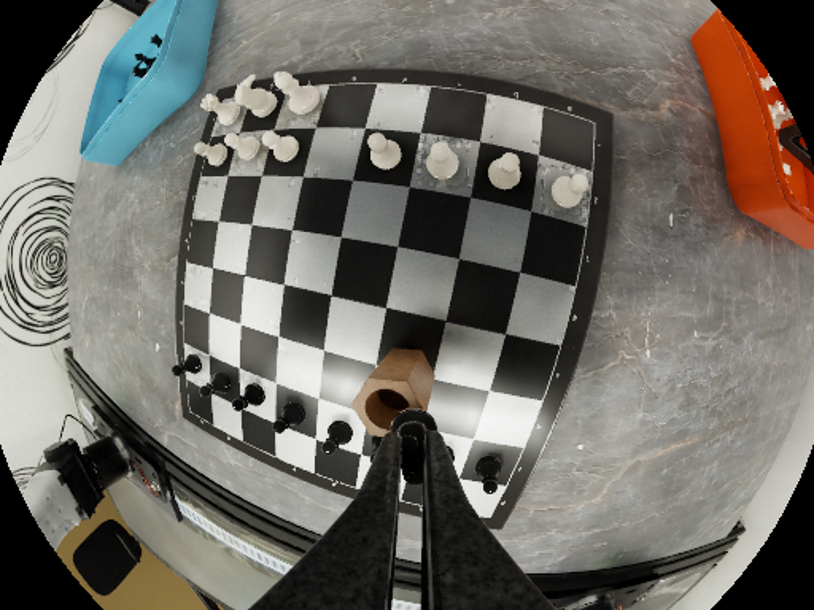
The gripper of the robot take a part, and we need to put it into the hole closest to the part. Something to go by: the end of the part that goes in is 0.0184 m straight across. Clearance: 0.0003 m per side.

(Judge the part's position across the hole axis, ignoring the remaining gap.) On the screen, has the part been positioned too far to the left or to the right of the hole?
It has been positioned too far to the right.
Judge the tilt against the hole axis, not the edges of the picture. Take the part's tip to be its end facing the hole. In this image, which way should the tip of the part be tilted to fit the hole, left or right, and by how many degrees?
Right, 7.4 degrees
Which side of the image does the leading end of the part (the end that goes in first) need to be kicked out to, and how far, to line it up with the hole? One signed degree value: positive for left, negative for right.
-7.4°
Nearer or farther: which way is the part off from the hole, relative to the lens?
Farther
